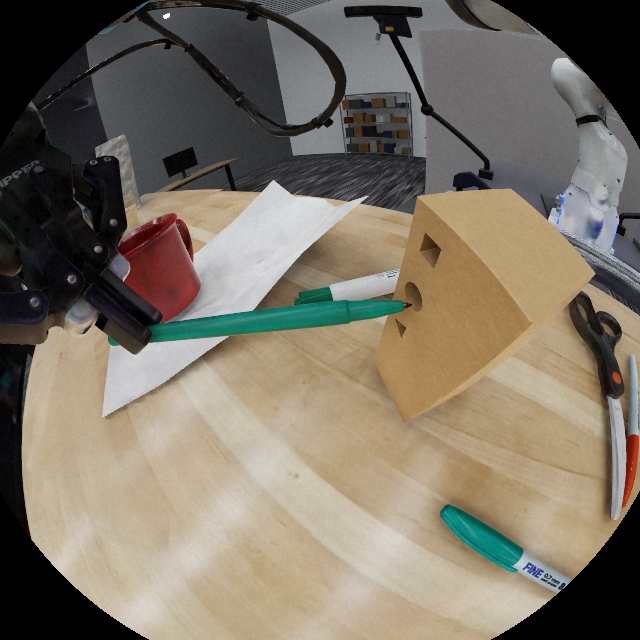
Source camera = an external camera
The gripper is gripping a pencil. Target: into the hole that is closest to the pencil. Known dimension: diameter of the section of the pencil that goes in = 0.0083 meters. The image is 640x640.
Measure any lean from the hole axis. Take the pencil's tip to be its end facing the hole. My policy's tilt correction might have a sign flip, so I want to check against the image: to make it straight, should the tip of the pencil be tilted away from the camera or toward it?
The tip should be tilted away from the camera.

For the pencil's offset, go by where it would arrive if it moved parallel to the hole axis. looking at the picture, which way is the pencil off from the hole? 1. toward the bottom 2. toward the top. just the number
1

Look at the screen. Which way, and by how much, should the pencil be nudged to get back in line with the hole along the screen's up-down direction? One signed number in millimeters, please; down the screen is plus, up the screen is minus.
-2.3 mm

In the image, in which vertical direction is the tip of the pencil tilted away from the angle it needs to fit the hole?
Down

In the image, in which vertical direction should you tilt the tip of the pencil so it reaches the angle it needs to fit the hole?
Up

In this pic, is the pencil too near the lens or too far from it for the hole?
Too far

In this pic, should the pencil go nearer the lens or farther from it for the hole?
Nearer

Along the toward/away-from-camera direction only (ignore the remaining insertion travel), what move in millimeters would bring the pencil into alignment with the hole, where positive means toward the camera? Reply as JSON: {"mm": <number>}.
{"mm": 2.4}
